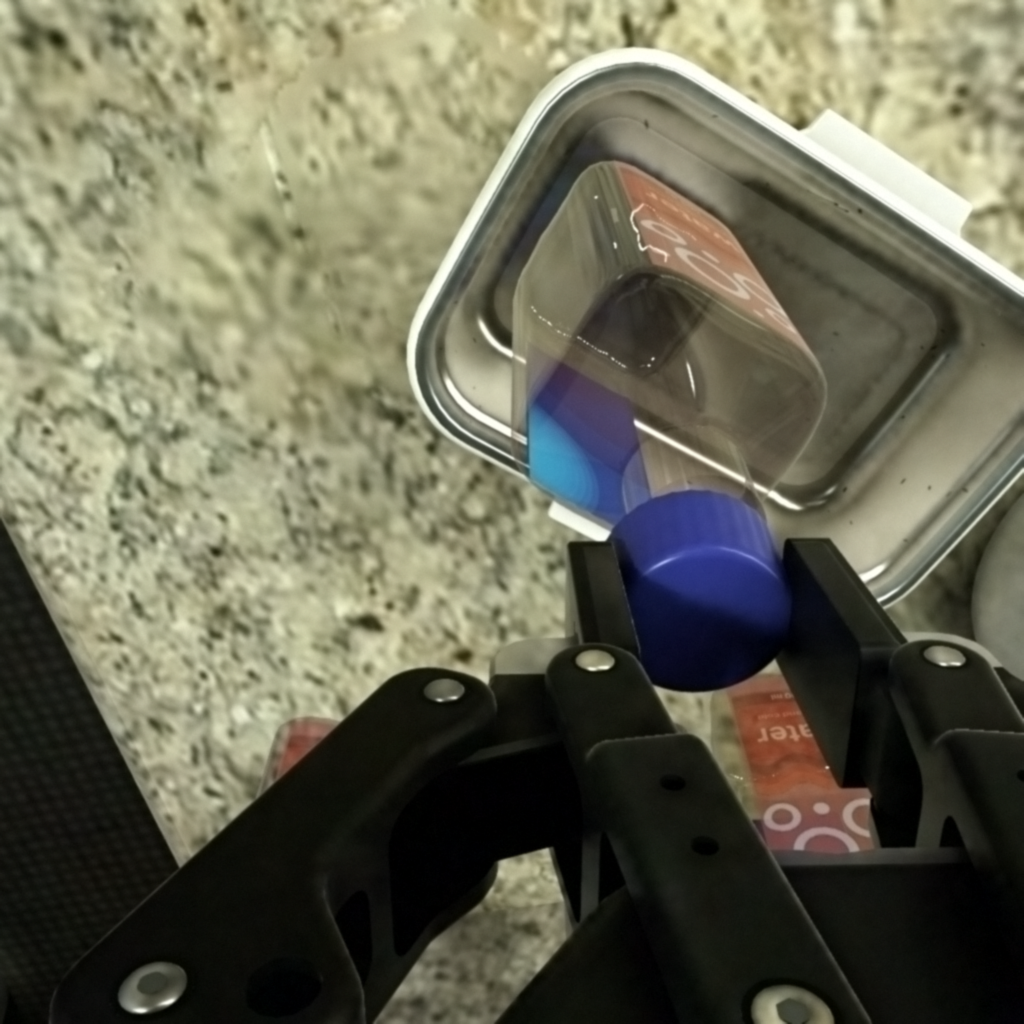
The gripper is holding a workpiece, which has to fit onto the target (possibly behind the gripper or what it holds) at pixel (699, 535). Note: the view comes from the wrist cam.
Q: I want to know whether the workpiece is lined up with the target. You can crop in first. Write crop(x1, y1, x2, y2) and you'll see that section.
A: crop(510, 380, 820, 690)
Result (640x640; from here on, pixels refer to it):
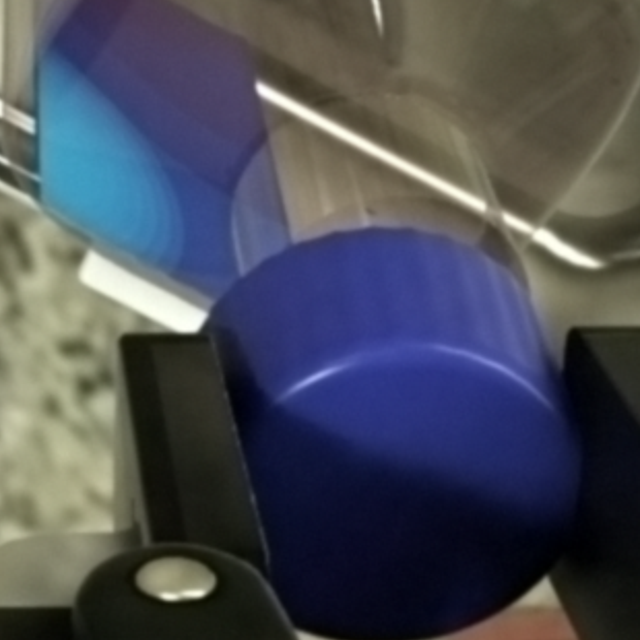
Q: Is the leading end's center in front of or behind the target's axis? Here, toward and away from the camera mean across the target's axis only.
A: in front
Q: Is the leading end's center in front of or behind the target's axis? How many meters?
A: 0.0054 m in front
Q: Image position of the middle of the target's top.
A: (391, 320)
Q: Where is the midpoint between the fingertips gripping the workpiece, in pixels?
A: (384, 445)
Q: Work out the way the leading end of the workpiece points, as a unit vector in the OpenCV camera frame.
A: [-0.01, -0.52, 0.85]
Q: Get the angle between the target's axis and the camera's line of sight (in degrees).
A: 32
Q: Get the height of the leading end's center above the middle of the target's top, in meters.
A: 0.0173
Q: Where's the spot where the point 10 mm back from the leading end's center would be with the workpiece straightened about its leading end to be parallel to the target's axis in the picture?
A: (383, 452)
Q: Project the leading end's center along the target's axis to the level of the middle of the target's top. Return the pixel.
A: (339, 282)
